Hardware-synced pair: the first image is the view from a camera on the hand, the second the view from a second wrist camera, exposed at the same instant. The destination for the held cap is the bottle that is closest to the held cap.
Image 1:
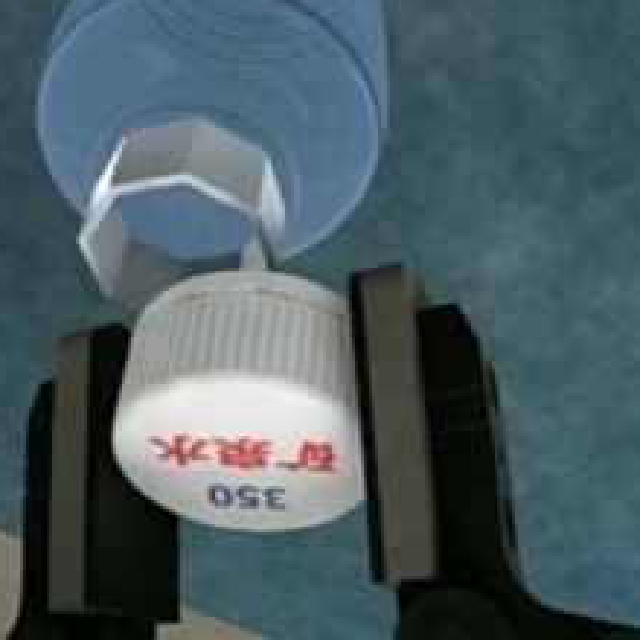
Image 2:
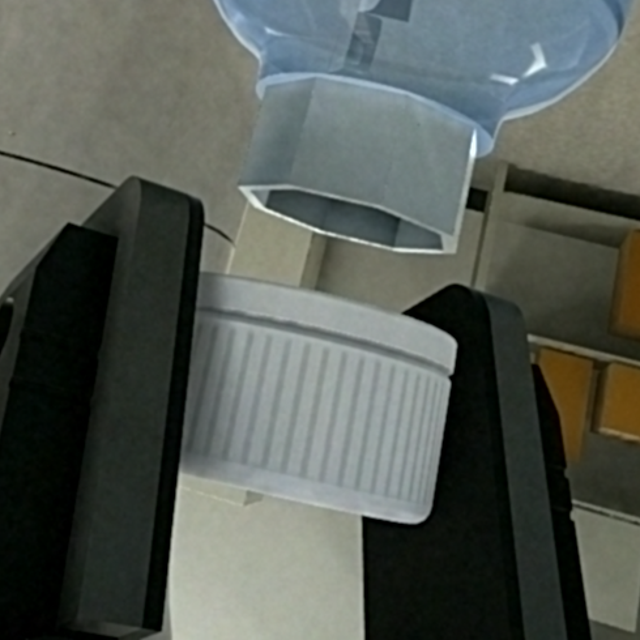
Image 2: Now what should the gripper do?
Swing the held cap's back end 3° left, pivoting on its leading end. Shift the held cap 3.0 mm right and 13.3 mm away from the camera. Then slide it straight on.
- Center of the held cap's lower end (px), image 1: (258,359)
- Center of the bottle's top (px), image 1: (177,254)
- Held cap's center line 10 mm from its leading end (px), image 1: (250,421)
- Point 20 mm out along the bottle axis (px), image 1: (153,361)
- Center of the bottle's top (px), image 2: (348,220)
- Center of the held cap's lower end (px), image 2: (298,310)
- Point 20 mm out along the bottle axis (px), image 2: (305,395)
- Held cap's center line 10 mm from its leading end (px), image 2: (277,412)
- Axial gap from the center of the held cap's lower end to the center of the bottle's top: 12.6 mm
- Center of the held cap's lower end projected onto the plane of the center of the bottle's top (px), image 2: (328,192)
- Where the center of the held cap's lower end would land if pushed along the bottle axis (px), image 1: (266,293)
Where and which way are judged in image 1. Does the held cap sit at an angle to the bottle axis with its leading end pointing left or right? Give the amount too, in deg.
0°
